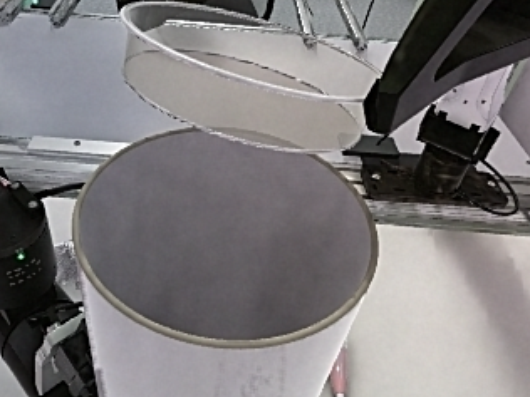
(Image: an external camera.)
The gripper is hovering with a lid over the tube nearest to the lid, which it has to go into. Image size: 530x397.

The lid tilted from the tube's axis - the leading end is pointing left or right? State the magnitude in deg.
9° left
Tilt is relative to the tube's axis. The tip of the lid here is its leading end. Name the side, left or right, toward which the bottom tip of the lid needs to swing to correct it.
right
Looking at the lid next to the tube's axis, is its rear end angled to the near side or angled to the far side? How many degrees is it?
12° to the far side
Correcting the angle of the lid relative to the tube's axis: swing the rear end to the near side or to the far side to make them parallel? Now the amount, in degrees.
12° to the near side
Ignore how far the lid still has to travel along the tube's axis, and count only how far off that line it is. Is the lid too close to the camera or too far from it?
Too far
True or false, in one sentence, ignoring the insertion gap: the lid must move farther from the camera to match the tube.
False, it must not move farther from the camera.
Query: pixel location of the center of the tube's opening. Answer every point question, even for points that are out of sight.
[226, 211]
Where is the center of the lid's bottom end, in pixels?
[243, 94]
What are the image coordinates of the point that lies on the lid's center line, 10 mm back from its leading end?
[254, 56]
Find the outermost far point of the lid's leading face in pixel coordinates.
[244, 62]
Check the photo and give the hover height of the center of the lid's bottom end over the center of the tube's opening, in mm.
10
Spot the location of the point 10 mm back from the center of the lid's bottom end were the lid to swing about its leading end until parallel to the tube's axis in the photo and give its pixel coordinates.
[248, 57]
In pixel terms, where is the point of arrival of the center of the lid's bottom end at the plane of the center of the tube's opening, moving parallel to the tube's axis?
[238, 128]
